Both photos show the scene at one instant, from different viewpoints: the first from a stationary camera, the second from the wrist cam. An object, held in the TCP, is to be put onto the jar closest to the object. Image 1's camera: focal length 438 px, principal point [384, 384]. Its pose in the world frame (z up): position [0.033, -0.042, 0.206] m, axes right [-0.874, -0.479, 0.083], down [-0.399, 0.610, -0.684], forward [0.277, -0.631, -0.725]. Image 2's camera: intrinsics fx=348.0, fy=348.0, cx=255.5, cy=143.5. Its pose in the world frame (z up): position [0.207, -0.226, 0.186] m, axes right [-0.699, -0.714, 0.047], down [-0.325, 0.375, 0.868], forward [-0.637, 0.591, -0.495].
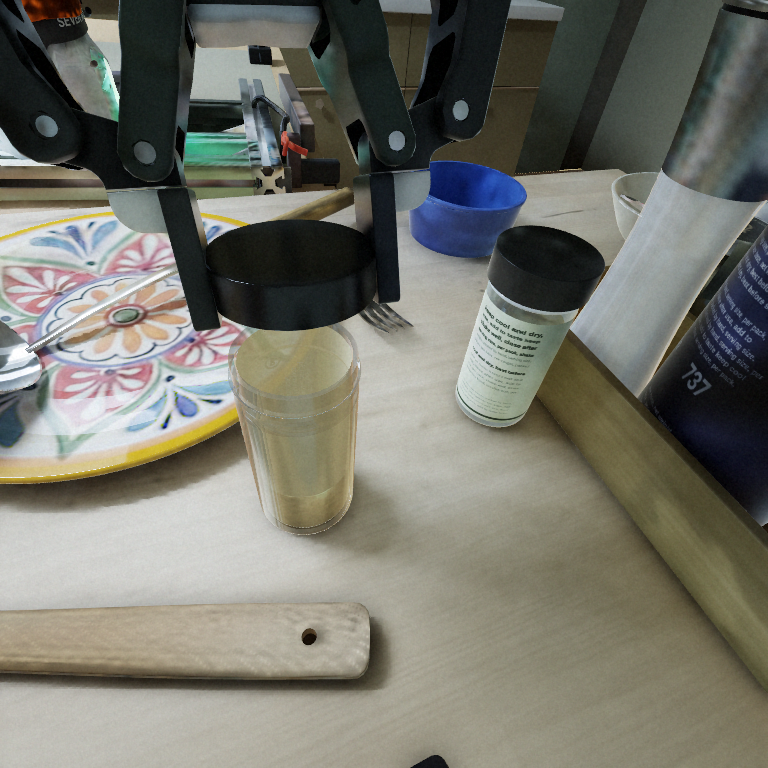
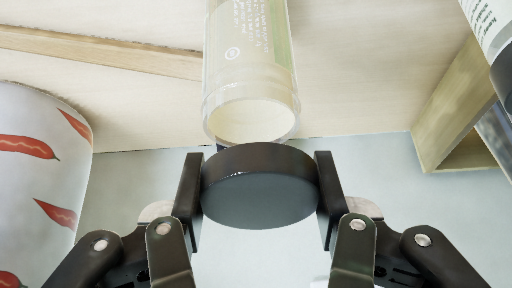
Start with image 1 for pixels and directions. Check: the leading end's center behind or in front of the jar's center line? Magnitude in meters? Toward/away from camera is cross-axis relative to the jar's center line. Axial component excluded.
behind, 0.0008 m
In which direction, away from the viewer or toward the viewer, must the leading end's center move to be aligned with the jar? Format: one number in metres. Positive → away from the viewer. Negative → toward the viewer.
-0.0008
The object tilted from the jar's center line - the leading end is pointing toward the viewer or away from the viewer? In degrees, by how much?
toward, 8°
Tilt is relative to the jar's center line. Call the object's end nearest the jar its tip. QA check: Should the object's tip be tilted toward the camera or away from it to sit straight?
The tip should be tilted 8° away from the camera.
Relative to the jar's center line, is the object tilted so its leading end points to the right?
yes
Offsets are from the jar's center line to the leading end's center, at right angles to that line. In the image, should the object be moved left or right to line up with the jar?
Left
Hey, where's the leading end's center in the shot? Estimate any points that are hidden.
[295, 288]
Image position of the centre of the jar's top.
[294, 352]
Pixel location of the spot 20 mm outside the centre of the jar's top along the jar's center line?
[290, 306]
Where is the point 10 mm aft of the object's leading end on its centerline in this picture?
[292, 257]
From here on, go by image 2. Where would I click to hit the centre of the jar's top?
[251, 126]
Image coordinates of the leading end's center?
[258, 177]
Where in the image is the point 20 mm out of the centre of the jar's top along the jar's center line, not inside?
[253, 165]
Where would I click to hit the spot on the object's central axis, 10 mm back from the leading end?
[259, 198]
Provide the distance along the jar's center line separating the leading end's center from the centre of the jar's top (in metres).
0.0264 m
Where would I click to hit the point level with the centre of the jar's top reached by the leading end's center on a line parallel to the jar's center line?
[256, 125]
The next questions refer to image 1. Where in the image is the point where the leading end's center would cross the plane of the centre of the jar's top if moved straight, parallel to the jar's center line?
[300, 350]
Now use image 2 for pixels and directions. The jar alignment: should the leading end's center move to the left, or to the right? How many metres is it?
left, 0.0020 m
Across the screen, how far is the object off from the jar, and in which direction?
2.0 mm to the right
